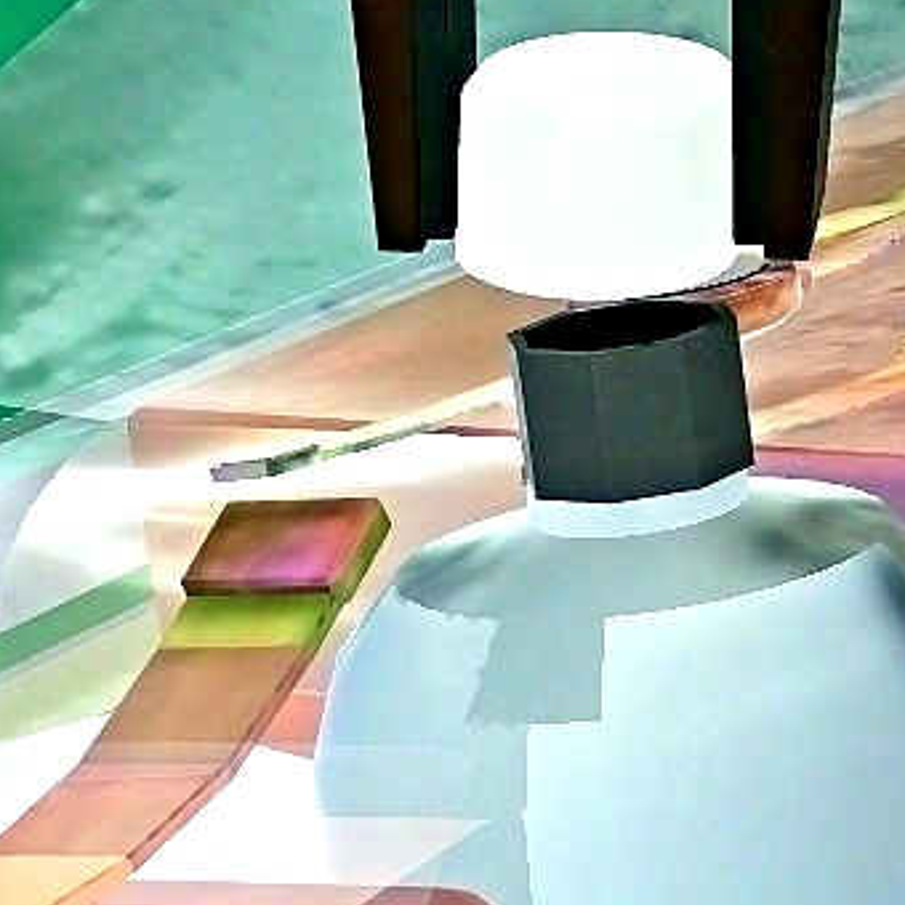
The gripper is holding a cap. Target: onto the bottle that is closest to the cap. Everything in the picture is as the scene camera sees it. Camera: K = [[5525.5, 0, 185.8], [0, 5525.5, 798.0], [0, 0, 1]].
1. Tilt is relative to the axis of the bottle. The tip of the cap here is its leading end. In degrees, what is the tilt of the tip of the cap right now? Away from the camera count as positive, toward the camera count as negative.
+9°
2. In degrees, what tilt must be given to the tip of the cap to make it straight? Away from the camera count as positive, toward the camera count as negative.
-9°
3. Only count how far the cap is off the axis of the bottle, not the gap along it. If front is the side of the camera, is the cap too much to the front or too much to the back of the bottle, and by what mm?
Too much to the back, 4.3 mm.
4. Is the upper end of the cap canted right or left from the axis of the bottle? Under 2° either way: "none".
Right
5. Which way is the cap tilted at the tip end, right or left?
Left
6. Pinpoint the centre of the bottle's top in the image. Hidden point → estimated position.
(619, 326)
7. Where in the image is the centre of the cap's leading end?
(596, 249)
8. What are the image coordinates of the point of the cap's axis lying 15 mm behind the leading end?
(596, 105)
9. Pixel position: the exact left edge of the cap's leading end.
(454, 253)
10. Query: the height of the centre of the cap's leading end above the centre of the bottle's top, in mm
7.0 mm
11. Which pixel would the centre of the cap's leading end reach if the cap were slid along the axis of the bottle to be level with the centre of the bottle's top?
(605, 318)
